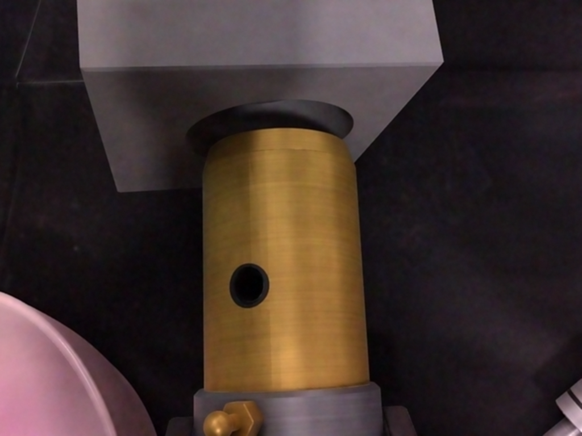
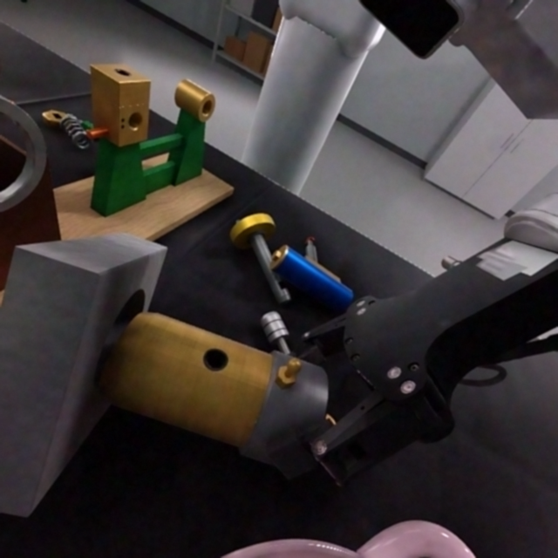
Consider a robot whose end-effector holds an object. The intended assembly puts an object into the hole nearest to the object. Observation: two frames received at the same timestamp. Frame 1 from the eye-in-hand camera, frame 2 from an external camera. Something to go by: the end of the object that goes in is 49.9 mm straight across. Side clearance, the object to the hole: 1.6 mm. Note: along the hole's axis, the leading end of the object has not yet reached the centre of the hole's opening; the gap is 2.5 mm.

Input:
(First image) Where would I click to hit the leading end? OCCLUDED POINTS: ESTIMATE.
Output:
(278, 152)

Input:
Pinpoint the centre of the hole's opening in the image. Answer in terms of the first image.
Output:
(269, 135)

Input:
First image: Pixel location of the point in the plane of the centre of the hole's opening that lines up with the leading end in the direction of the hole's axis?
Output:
(277, 145)

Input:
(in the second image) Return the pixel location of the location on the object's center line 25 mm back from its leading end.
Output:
(170, 368)

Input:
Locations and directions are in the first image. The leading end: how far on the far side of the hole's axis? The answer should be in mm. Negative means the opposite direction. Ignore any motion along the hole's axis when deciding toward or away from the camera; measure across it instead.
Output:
11

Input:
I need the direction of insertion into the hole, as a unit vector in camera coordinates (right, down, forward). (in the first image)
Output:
[-0.12, -0.97, 0.22]

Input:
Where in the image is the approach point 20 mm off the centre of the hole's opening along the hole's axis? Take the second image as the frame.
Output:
(161, 349)

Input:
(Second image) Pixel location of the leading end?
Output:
(125, 352)

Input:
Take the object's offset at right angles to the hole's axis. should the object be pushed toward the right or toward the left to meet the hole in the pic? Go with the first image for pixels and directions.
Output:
toward the left

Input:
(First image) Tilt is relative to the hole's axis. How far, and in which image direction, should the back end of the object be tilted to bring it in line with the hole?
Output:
4° to the right

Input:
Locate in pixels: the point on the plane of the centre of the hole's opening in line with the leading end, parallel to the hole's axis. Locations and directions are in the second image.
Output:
(120, 351)

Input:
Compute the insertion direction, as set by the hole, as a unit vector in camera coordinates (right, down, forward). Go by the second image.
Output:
[-0.93, -0.33, -0.16]

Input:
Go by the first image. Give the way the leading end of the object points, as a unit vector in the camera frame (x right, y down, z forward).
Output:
[-0.04, -0.98, 0.22]

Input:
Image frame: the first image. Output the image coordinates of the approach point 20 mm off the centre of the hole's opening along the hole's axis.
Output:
(277, 196)

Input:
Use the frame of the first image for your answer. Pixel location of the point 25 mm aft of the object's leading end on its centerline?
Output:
(281, 226)

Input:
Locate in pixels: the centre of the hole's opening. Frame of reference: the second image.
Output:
(122, 337)

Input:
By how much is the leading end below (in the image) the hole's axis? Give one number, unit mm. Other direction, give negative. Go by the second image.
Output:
7

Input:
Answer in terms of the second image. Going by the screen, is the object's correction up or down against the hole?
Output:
The correction is up on the screen.
